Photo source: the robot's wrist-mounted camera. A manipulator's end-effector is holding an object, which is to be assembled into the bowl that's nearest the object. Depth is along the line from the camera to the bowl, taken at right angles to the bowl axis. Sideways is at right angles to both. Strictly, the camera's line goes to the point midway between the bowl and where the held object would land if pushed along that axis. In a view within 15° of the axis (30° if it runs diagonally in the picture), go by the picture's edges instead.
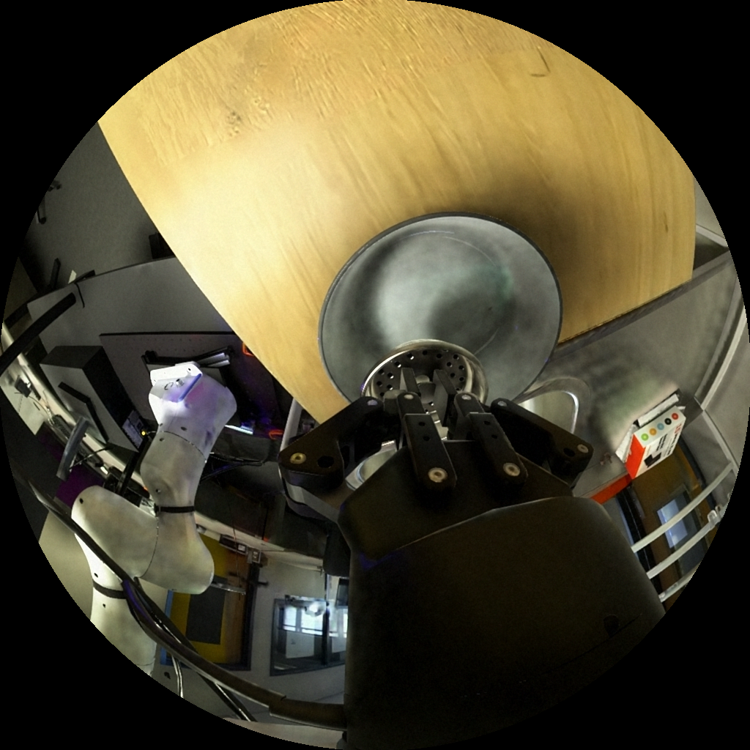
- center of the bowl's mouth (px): (453, 348)
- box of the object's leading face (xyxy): [373, 338, 466, 414]
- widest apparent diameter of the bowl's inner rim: 244 px
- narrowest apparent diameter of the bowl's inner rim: 205 px
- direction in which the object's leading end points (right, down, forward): [0.00, -0.57, 0.82]
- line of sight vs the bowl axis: 38.4°
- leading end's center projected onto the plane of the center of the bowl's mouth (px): (419, 374)

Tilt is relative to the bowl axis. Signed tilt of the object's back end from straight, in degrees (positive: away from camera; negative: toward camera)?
-5.3°

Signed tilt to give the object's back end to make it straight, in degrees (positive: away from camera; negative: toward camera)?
+5.3°

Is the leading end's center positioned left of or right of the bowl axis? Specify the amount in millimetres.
left, 28 mm

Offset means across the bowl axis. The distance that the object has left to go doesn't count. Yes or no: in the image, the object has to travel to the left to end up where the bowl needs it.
No

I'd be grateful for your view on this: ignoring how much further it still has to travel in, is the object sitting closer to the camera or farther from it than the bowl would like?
farther

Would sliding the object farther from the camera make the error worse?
Yes
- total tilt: 5.3°
